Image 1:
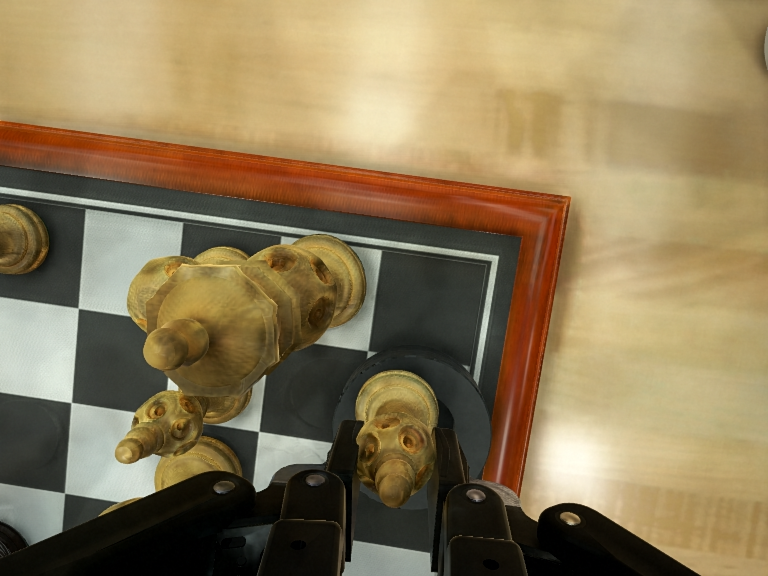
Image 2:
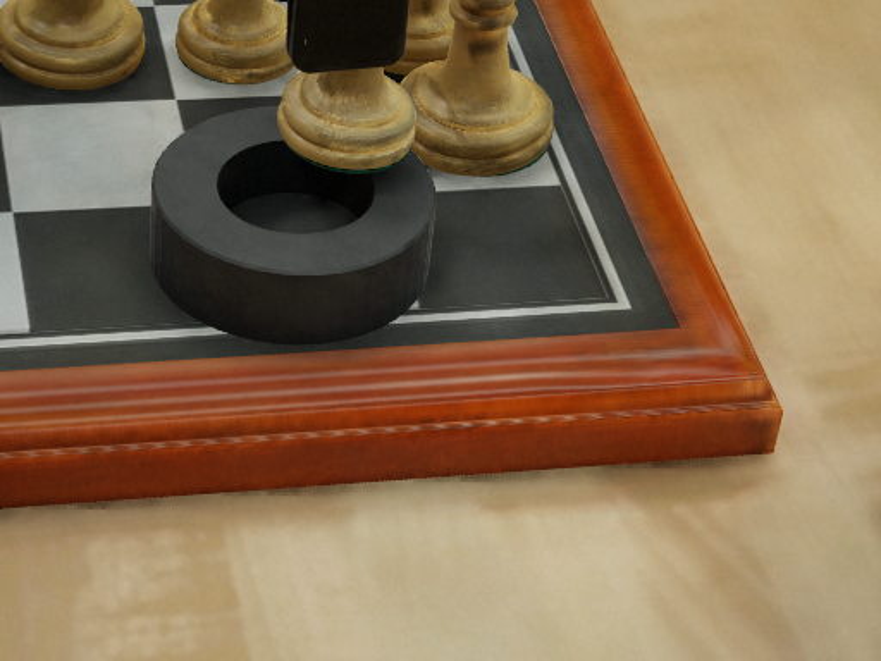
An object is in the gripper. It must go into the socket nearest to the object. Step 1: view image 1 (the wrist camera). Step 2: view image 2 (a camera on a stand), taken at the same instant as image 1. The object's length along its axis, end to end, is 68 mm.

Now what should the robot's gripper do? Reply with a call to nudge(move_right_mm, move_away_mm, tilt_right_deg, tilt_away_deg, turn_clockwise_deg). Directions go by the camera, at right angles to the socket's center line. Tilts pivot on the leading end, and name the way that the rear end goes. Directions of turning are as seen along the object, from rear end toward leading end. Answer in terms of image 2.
nudge(-9.4, -9.0, -3, 0, 0)
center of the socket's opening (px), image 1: (411, 434)
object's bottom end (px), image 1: (396, 409)
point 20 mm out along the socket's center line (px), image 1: (411, 457)
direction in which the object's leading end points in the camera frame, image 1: [0.03, -0.05, 1.00]
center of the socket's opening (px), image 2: (294, 185)
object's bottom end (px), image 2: (345, 132)
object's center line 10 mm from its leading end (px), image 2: (351, 92)
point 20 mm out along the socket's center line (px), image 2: (300, 104)
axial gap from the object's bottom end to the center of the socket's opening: 8.0 mm
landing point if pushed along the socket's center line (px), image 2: (342, 163)
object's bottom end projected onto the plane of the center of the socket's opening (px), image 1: (397, 402)
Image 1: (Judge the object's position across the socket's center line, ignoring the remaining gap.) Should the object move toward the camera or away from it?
away
